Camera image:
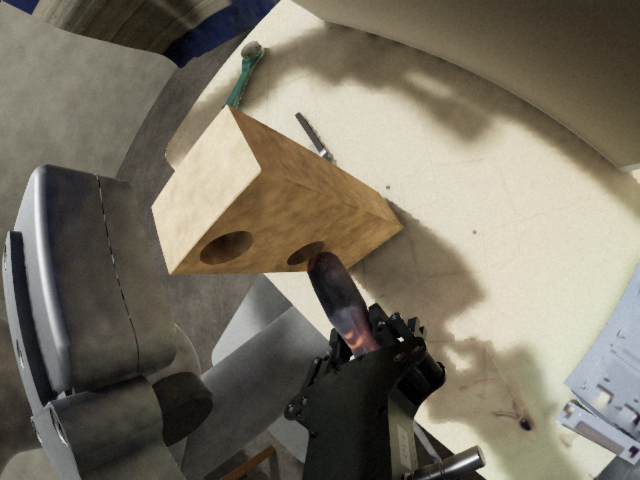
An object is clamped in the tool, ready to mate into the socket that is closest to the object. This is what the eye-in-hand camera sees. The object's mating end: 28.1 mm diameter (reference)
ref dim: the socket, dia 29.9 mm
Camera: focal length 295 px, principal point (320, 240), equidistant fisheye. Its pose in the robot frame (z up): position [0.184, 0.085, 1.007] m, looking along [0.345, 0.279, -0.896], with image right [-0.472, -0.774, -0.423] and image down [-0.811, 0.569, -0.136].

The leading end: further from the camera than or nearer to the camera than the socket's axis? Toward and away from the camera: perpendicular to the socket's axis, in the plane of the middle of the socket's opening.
Further
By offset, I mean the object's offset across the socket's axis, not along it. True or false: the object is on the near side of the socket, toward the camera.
False
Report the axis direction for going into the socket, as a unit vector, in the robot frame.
[1.00, 0.00, 0.00]
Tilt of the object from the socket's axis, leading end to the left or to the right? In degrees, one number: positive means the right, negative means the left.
0.6
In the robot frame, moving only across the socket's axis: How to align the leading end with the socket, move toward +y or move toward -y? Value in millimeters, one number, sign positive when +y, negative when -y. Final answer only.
1.3
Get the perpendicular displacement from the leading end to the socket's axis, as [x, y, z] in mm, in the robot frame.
[0.0, 1.3, 14.7]
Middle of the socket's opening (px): (306, 253)
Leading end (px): (317, 255)
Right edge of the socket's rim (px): (324, 243)
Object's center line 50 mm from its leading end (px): (350, 314)
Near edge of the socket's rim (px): (302, 247)
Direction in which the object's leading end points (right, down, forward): [-0.46, -0.81, 0.36]
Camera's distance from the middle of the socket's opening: 20.7 cm
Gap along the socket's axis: 0.9 mm
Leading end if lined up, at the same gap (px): (306, 254)
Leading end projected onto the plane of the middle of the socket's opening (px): (316, 254)
